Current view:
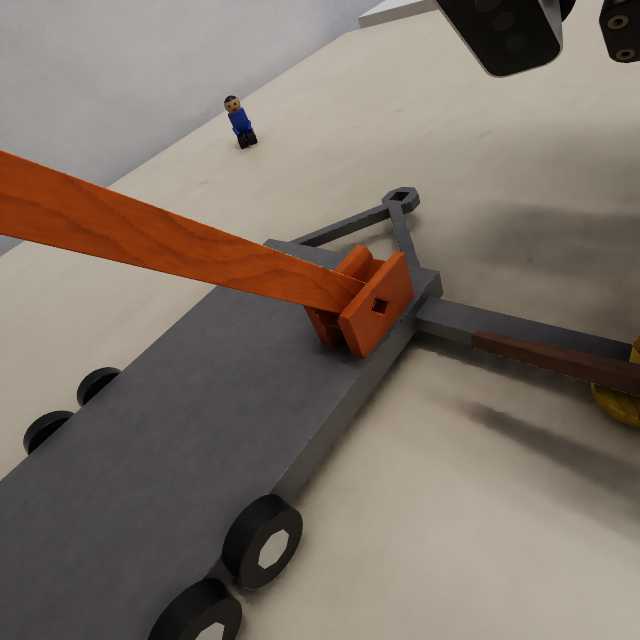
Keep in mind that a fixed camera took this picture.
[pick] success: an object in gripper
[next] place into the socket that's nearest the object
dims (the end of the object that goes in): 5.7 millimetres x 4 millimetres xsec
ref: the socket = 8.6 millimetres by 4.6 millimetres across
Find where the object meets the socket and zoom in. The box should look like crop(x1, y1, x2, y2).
crop(320, 160, 620, 460)
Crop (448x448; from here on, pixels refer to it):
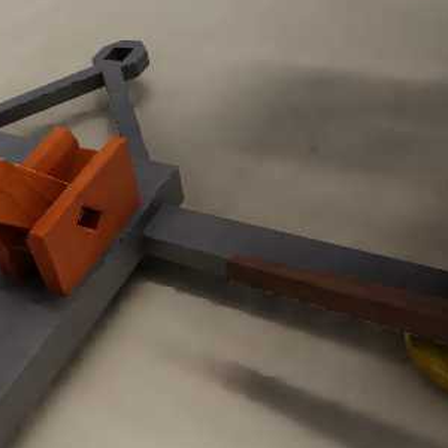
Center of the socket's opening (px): (91, 218)
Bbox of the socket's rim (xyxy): [77, 204, 104, 231]
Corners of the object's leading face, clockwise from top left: (225, 259), (238, 253), (236, 272), (223, 279)
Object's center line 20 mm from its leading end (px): (344, 294)
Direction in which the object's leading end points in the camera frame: [-0.67, -0.20, 0.71]
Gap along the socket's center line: 32 mm
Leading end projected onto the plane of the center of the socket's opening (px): (90, 225)
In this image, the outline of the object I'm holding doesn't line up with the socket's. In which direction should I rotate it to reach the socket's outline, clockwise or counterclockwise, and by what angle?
Clockwise, 22.6°.
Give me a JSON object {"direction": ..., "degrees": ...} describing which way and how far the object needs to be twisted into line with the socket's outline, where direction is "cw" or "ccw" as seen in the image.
{"direction": "cw", "degrees": 22.6}
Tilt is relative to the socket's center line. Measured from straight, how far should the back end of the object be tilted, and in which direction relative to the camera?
6.6°, away from the camera
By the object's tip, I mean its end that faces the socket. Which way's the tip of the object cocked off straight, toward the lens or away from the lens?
Away
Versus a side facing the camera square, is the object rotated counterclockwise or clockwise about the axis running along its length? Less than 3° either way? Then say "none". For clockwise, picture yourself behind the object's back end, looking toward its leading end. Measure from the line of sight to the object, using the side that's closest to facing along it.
Counterclockwise
